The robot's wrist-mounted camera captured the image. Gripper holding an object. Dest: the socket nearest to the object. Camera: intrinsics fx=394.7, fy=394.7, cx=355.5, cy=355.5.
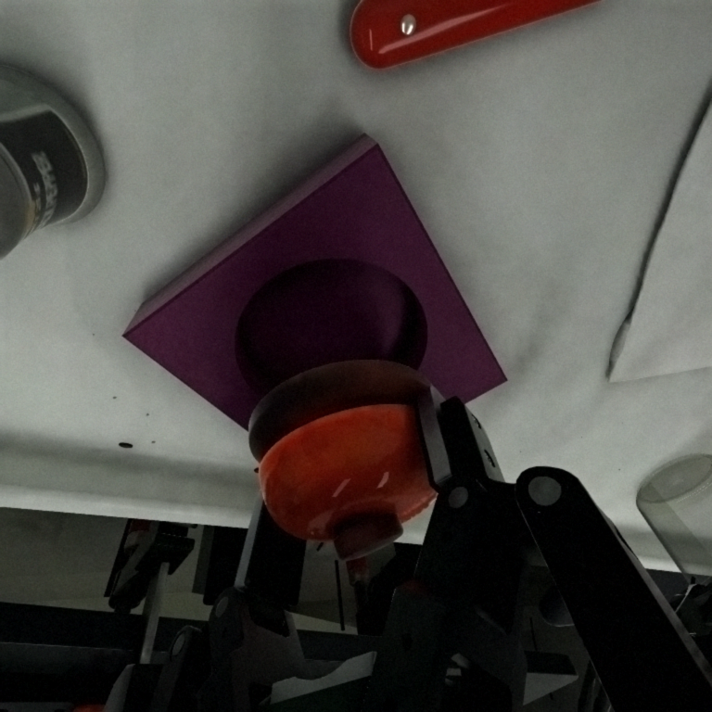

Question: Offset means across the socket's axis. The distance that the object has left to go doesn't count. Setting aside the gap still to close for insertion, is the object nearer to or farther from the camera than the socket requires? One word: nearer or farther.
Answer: farther
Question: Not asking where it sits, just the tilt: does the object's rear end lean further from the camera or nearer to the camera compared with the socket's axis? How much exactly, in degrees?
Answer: 13° further
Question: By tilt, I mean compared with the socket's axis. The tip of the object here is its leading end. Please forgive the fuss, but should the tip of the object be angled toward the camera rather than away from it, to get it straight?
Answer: No
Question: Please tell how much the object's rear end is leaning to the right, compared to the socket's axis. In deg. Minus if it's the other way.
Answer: 1
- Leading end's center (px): [345, 421]
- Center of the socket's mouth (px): [334, 350]
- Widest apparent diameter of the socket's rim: 194 px
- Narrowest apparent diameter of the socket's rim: 159 px
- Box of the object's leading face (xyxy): [249, 359, 436, 466]
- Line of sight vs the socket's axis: 35°
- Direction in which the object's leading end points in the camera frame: [-0.19, -0.74, 0.65]
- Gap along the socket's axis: 19.2 mm
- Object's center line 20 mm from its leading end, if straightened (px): [352, 463]
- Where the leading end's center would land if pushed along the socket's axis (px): [339, 389]
